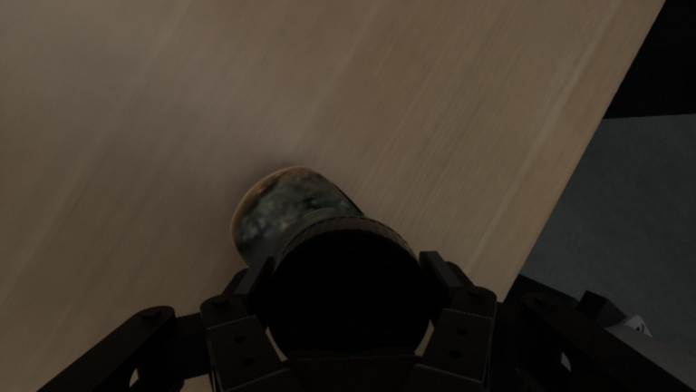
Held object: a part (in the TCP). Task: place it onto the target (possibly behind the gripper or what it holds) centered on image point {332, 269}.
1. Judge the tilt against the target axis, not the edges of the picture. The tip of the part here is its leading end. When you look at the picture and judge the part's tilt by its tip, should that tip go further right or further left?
The tip should go further left.

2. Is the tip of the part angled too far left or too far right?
Too far right

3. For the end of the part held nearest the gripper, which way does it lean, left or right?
left
